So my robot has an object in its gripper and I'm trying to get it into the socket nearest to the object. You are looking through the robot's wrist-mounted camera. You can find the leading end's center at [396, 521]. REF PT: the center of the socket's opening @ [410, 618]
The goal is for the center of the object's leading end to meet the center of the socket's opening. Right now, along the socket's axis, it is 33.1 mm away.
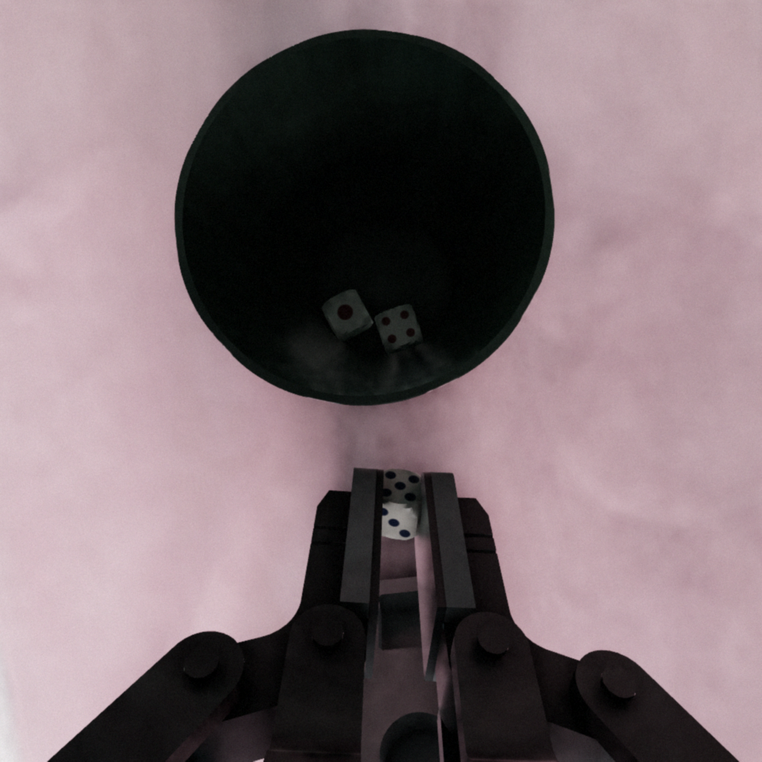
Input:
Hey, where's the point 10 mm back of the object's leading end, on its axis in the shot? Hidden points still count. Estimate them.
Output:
[399, 490]
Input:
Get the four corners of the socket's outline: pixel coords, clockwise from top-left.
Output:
[378, 594], [439, 588], [445, 644], [378, 650]
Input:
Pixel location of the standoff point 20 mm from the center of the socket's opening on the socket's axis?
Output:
[401, 565]
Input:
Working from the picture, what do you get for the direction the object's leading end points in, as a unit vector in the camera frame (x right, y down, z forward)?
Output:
[-0.06, 0.82, 0.57]
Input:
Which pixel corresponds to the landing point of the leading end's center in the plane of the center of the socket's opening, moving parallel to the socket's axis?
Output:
[411, 612]
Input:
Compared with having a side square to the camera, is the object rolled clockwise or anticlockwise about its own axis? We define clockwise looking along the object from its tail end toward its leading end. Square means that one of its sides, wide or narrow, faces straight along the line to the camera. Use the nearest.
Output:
Clockwise
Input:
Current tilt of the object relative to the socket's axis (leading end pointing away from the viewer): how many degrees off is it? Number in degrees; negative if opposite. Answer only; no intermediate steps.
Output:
5
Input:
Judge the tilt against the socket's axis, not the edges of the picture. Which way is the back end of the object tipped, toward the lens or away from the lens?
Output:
Toward the lens
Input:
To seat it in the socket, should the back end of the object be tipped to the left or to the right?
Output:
left
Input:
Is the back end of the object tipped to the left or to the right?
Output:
right
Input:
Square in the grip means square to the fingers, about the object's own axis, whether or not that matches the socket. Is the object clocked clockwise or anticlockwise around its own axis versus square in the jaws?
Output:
Clockwise
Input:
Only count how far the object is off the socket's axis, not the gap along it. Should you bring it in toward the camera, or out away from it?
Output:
In toward the camera
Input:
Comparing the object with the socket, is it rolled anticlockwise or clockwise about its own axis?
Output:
Clockwise
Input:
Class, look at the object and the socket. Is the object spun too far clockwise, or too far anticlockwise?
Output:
clockwise
